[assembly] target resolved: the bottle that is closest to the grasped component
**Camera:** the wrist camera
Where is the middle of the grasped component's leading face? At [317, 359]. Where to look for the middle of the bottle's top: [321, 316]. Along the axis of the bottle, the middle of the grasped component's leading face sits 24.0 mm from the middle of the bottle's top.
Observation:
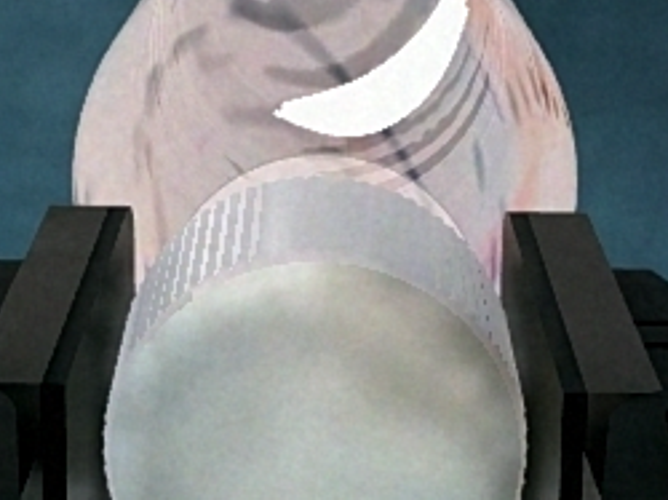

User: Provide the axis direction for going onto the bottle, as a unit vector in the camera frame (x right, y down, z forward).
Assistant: [0.01, -0.08, 1.00]
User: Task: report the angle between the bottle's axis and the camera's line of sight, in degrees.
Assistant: 18.9
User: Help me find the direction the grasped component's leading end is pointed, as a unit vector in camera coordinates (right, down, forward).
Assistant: [0.01, -0.15, 0.99]
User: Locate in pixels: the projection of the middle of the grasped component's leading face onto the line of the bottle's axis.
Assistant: [318, 410]
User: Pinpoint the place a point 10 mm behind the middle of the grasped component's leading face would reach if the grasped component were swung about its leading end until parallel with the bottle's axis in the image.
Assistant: [315, 404]
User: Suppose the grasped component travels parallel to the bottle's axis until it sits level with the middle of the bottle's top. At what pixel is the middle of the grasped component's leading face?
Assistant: [319, 271]
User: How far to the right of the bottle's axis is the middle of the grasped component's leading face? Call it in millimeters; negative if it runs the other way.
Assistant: -0.3
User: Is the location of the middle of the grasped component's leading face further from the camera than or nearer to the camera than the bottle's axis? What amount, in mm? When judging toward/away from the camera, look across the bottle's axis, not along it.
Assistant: 4.5 mm nearer
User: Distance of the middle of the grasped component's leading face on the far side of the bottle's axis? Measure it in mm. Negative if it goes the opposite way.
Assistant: -4.5
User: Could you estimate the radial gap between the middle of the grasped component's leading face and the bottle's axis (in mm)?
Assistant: 4.5
